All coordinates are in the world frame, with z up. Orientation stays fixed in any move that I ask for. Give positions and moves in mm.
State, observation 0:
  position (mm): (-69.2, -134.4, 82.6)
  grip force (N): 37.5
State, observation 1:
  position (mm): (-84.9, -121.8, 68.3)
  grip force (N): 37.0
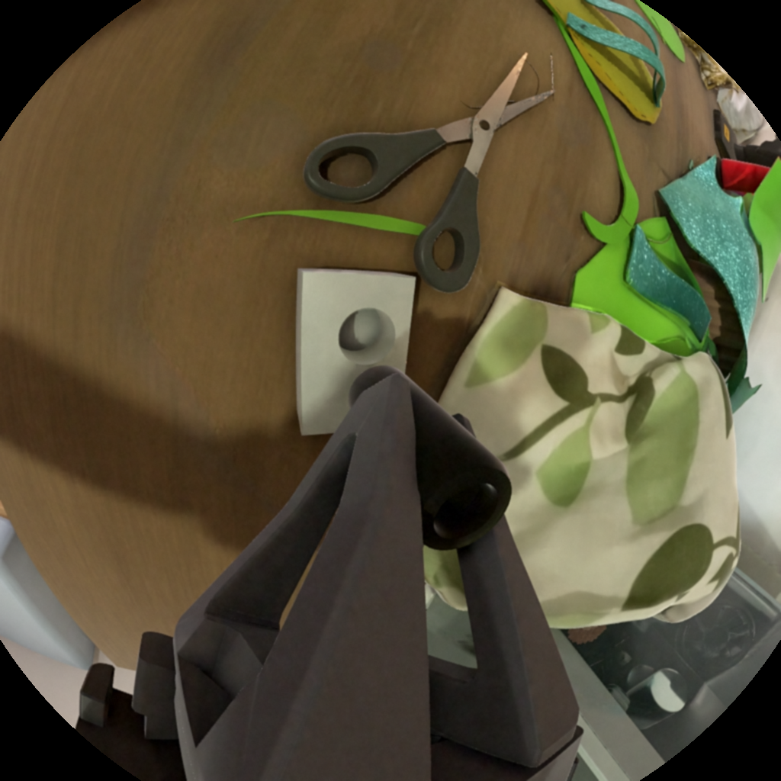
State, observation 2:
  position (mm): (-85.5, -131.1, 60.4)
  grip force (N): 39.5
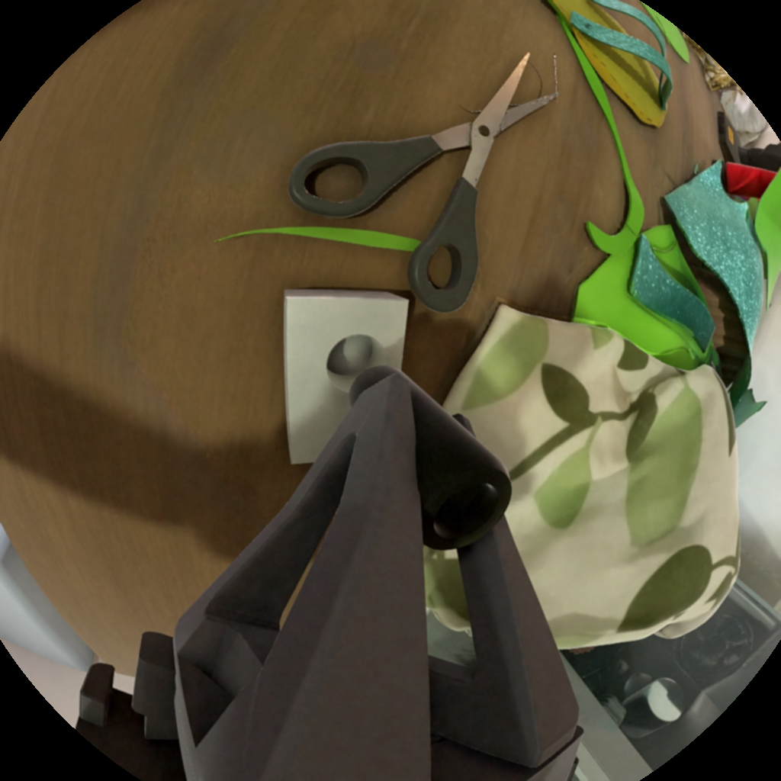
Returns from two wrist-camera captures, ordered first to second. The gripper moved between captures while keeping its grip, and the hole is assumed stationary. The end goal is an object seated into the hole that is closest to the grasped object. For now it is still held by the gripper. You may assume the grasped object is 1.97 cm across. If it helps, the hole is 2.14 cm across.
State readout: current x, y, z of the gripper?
(-85.5, -131.1, 60.4)
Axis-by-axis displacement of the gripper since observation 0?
(-16.3, 3.3, -22.2)
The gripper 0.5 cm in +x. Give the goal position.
(-80.5, -131.1, 60.4)
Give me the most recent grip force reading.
39.5 N
